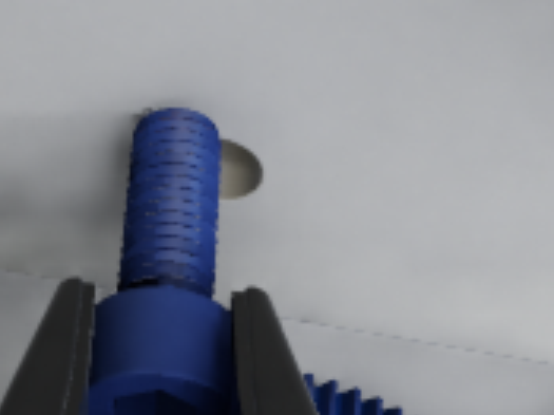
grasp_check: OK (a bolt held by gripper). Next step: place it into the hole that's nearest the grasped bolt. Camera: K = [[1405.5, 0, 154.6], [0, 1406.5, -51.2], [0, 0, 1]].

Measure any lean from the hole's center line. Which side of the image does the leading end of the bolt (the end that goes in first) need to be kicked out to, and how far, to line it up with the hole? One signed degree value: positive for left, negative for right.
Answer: -5°
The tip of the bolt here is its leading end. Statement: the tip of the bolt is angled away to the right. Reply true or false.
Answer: false
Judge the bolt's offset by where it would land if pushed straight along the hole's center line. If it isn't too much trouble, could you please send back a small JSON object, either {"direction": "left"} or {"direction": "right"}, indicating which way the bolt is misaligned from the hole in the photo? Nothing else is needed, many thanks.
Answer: {"direction": "left"}
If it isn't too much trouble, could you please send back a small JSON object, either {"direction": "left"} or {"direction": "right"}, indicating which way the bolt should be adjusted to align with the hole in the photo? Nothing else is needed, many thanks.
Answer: {"direction": "right"}
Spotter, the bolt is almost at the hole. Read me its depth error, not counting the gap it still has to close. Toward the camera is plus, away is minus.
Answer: +5.2 mm
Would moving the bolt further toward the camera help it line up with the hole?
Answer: No
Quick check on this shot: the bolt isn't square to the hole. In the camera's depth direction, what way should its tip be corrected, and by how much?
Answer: Away from the camera, 2°
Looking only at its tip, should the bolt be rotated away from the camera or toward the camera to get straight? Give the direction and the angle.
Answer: Away from the camera, 2°
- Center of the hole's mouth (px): [215, 170]
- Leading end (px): [177, 136]
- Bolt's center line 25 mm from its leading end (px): [159, 379]
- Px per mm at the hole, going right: 10.4
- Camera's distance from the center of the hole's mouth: 13.7 cm
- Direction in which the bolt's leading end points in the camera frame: [0.07, -0.69, 0.72]
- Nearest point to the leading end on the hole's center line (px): [213, 179]
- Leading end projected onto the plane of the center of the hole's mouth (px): [179, 127]
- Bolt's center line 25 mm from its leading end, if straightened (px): [133, 369]
